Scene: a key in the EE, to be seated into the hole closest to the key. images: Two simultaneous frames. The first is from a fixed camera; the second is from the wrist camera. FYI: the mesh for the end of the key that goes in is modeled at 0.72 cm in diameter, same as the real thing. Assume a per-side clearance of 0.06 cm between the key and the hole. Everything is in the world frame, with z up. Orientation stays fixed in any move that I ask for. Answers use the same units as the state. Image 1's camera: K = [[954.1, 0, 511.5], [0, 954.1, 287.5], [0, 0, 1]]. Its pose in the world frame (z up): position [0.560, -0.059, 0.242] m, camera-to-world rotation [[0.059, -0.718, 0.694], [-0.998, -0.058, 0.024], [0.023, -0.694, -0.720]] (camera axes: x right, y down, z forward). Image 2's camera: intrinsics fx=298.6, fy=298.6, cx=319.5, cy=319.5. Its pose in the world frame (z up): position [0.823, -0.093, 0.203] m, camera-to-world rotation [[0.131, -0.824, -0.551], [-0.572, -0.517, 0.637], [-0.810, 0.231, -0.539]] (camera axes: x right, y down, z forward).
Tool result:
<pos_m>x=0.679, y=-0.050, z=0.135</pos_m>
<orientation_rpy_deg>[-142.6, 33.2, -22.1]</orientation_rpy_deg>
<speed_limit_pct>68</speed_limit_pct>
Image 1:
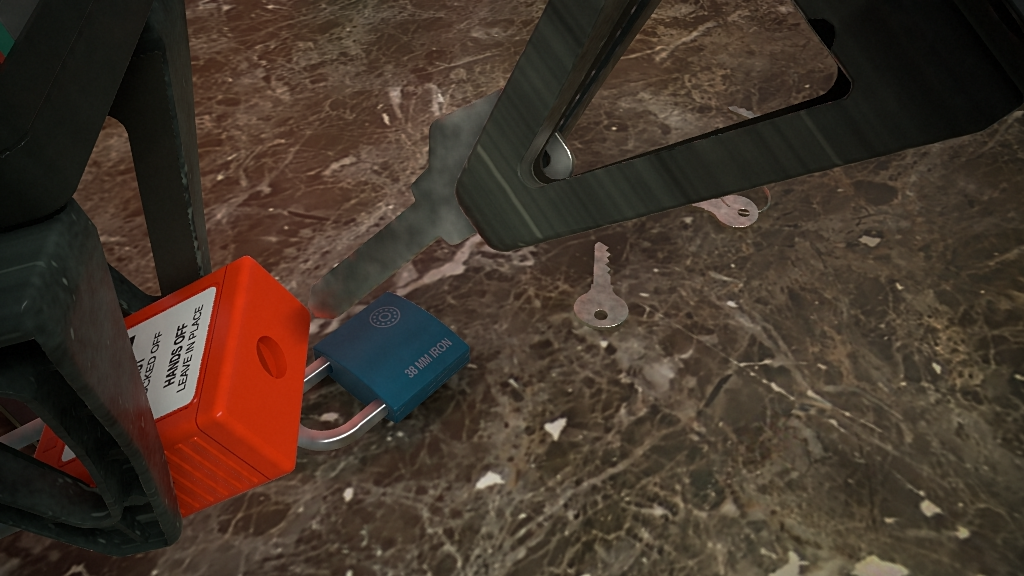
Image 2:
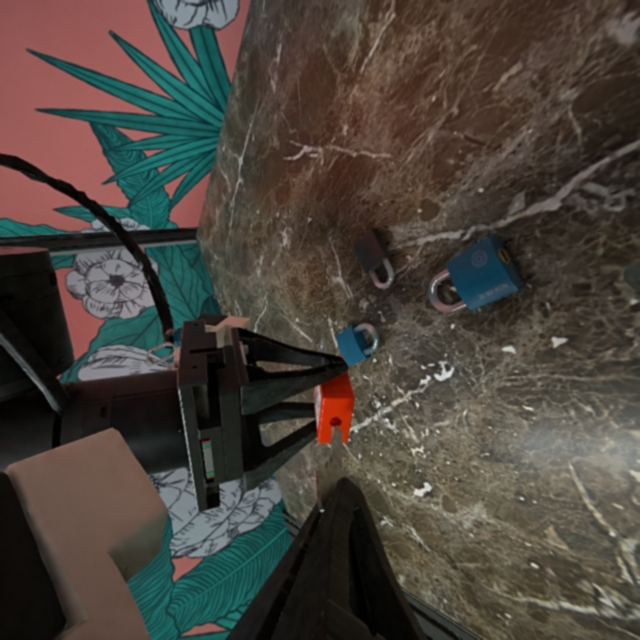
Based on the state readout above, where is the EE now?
x=0.679, y=-0.050, z=0.135
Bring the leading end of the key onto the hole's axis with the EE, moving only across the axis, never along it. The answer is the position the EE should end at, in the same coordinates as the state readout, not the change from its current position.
x=0.674, y=-0.051, z=0.134
